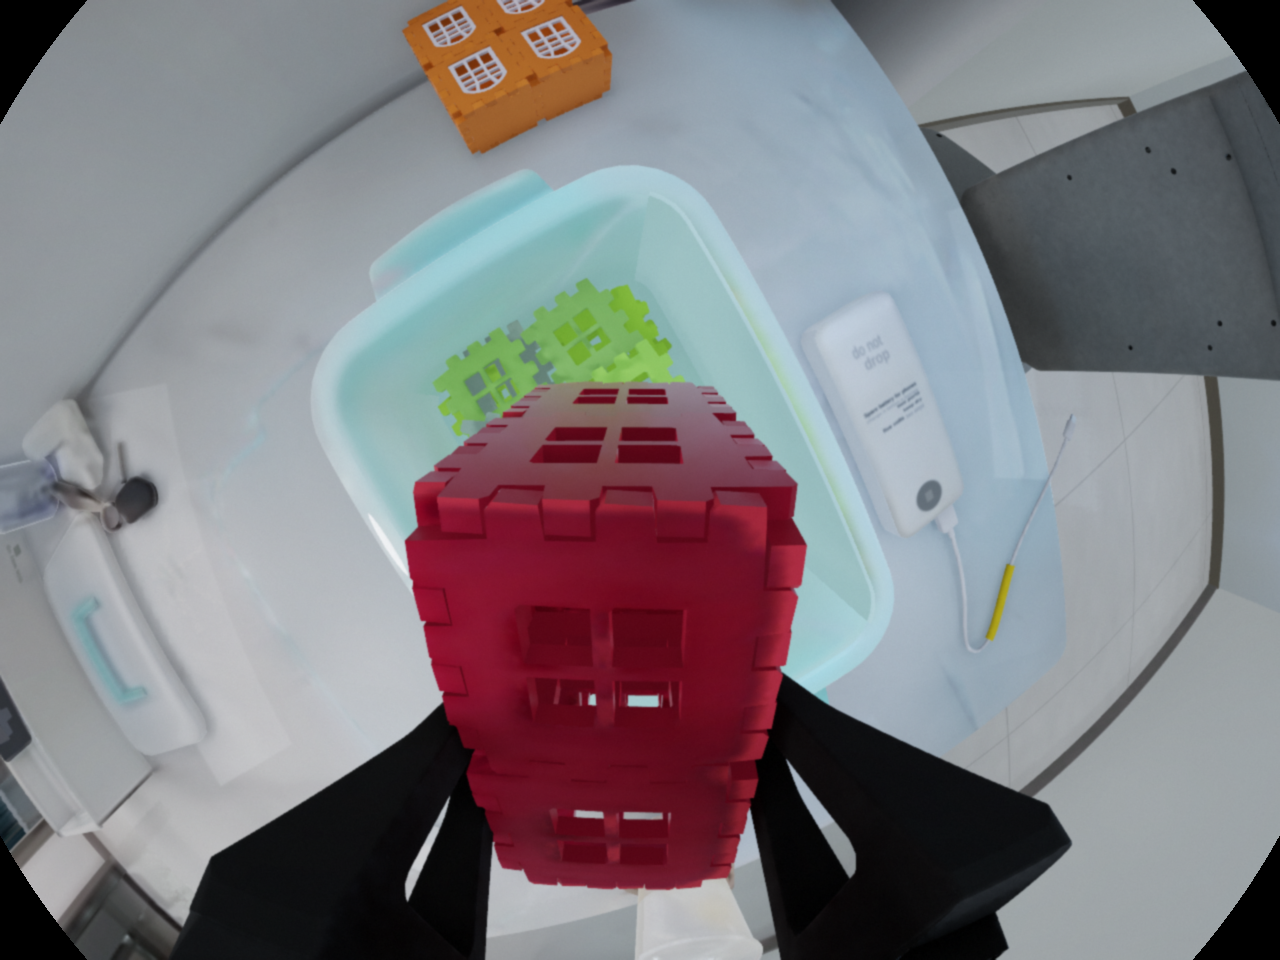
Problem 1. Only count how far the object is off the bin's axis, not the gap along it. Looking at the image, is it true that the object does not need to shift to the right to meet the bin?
Yes

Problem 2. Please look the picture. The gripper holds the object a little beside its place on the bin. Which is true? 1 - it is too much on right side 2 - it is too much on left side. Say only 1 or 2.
1

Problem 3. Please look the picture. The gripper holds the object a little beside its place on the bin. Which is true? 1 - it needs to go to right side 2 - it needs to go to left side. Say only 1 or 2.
2

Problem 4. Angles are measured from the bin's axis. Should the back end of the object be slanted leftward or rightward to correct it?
It should be slanted rightward.

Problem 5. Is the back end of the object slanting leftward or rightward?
It slants leftward.

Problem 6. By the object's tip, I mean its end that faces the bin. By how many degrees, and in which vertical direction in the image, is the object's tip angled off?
10° up

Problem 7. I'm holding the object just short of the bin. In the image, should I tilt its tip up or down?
Down
